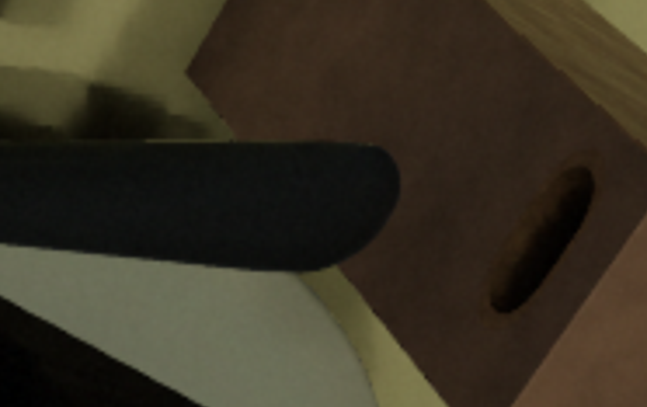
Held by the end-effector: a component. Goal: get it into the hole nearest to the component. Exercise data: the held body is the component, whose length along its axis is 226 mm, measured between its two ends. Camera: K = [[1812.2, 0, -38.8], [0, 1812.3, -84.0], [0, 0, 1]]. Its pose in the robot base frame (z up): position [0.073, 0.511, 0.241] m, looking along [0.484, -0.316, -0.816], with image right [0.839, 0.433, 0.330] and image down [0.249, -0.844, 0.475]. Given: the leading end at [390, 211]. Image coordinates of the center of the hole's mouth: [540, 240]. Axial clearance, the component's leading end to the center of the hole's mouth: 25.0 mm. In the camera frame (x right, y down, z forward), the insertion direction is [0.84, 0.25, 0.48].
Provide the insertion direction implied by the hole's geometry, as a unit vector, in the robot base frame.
[1.00, 0.00, 0.00]
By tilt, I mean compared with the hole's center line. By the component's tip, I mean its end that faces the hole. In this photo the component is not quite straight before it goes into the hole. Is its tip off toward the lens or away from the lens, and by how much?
Away from the lens, 4°
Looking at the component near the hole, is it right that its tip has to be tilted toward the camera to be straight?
Yes
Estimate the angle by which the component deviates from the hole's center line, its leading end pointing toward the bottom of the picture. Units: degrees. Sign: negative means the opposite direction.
-8
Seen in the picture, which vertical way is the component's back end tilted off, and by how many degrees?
Down, 8°
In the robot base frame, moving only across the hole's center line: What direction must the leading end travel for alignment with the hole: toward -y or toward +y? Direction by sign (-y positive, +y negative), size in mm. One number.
-2.4
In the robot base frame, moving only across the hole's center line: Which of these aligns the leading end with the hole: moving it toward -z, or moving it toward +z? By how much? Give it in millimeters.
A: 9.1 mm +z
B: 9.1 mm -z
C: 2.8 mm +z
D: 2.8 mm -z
C
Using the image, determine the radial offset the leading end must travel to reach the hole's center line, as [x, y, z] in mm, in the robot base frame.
[0.0, 2.4, 2.8]
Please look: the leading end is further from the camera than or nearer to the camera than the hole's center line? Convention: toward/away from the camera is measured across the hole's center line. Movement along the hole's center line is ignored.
Further
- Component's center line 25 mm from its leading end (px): [251, 205]
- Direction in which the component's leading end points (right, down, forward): [0.83, 0.12, 0.55]
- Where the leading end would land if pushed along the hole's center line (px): [519, 241]
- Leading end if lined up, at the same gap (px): [410, 209]
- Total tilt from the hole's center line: 9°
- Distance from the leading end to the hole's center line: 3.7 mm
